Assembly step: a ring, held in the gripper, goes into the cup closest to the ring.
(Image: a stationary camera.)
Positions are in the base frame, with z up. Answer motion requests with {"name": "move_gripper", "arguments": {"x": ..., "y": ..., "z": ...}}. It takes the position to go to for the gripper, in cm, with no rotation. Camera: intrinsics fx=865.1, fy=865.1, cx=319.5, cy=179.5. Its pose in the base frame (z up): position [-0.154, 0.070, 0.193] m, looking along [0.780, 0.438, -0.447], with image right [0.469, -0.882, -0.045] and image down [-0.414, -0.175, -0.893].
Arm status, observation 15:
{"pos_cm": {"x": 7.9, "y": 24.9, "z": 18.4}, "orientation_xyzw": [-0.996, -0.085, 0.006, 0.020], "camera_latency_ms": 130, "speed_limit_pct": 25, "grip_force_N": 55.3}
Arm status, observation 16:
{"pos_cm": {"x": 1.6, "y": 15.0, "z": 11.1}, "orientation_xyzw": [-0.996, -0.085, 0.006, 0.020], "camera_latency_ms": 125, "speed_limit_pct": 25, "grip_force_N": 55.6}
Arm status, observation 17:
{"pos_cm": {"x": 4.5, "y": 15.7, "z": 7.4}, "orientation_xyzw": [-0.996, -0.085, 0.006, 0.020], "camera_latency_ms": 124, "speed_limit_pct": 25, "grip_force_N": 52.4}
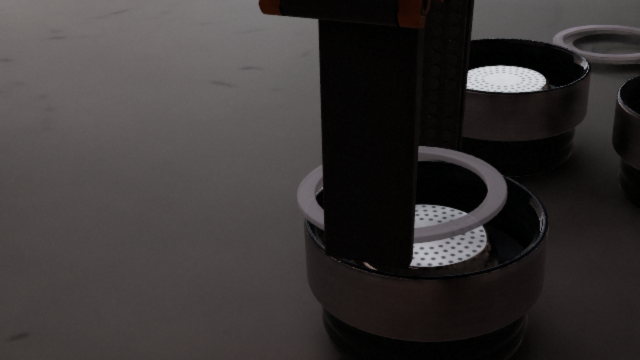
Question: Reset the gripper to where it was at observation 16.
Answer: {"name": "move_gripper", "arguments": {"x": 1.6, "y": 15.0, "z": 11.1}}

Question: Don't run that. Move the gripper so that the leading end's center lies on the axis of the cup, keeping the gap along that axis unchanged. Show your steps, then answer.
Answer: Now at {"x": 4.5, "y": 15.7, "z": 7.4}
Move by {"x": 0.0, "y": -0.7, "z": 0.0}
x: 4.5 + 0.0 = 4.5
y: 15.7 - 0.7 = 15.0
z: 7.4 + 0.0 = 7.4
So: {"name": "move_gripper", "arguments": {"x": 4.5, "y": 15.0, "z": 7.4}}
